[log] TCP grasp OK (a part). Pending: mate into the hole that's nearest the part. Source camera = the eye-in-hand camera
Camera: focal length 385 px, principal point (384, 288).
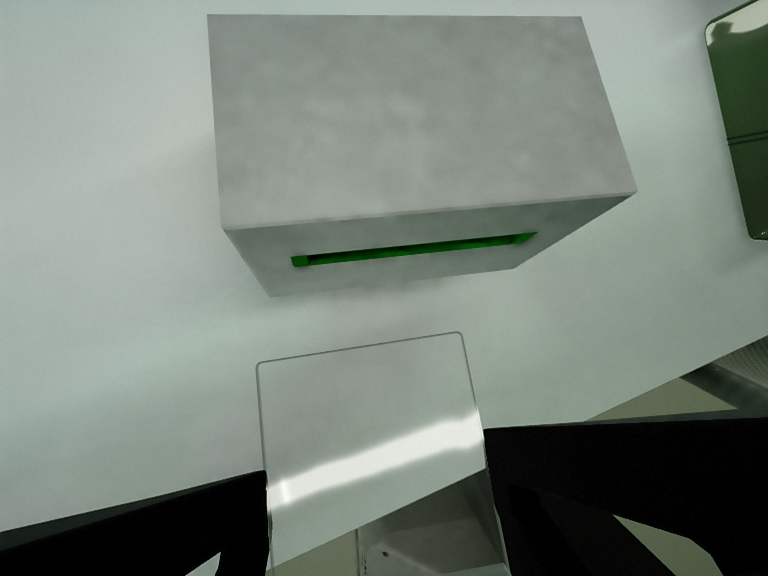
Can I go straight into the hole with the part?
No. Turn the part 7.3° clockwise, as seen from its rear end. Shift the part 18.3 mm right. Then push it straight in.
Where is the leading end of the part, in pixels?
(359, 346)
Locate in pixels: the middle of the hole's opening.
(417, 249)
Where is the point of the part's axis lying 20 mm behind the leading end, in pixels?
(371, 432)
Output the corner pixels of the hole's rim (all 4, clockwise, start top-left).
(307, 255), (524, 233), (511, 243), (308, 265)
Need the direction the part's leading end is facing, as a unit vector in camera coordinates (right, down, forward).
[-0.15, -0.96, 0.22]
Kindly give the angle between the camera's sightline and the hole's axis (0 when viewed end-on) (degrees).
72.7
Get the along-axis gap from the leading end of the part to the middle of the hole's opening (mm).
22.5
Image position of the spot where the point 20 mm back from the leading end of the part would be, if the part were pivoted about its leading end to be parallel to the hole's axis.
(371, 432)
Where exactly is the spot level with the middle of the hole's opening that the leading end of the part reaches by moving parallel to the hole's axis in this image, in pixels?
(347, 258)
